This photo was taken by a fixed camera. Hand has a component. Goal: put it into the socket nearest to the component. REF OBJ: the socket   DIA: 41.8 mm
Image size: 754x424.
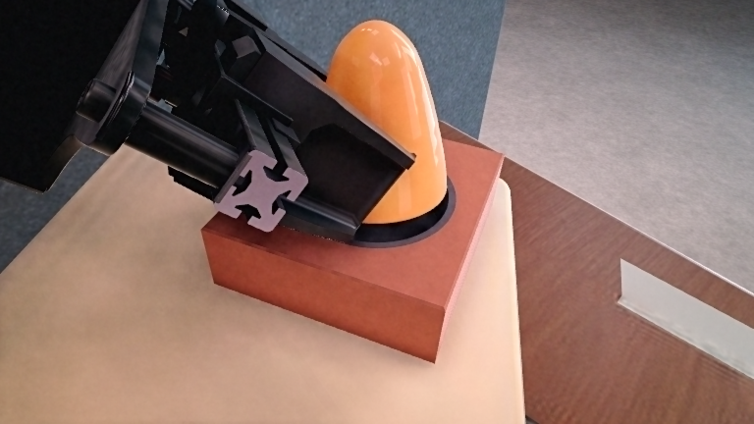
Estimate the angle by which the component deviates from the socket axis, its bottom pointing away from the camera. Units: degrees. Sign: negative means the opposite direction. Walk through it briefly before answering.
If it were straight, the component would be seen about 51° from end-on
It's seen about 59° from end-on
Its tail end leans 59 - 51 = 8° further from the camera, so its bottom points nearer to the camera
Final answer: -8
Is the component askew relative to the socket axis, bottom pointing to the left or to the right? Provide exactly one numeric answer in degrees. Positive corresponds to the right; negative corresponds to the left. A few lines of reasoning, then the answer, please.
Bottom at [378, 190]
30 mm back along its center line: [376, 85]
If it were straight, that would be at [384, 92]
The difference has a component of 8.5 px to the left
At about 4.16 px/mm, that's 8.5 / 4.16 = 2.0 mm
Its tail end leans asin(2.0 / 30) = 4° that way, so its bottom points to the right
Final answer: 4
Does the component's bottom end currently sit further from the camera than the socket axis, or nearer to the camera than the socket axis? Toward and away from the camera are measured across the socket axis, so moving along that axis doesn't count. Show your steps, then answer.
Bottom at [378, 190], socket at [374, 190]
Gap along the axis ≈ 2.2 mm
Pushed straight in, it lands at [378, 197]
Its miss has a component of 6.5 px nearer to the camera
Scale that way ≈ 2.26 px/mm
Offset = 6.5 / 2.26 = 2.9 mm
Final answer: nearer
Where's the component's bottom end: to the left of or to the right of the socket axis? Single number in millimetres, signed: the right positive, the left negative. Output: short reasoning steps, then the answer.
Bottom at [378, 190], socket at [374, 190]
Gap along the axis ≈ 2.2 mm
Pushed straight in, it lands at [378, 197]
Its miss has a component of 4.1 px to the right
Scale that way ≈ 3.57 px/mm
Offset = 4.1 / 3.57 = 1.1 mm
Final answer: 1.1
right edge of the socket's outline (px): [448, 194]
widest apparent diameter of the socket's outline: 148 px
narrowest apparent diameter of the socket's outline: 93 px
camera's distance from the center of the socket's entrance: 14.7 cm
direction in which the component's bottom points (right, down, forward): [0.02, 0.84, 0.55]
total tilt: 9 degrees
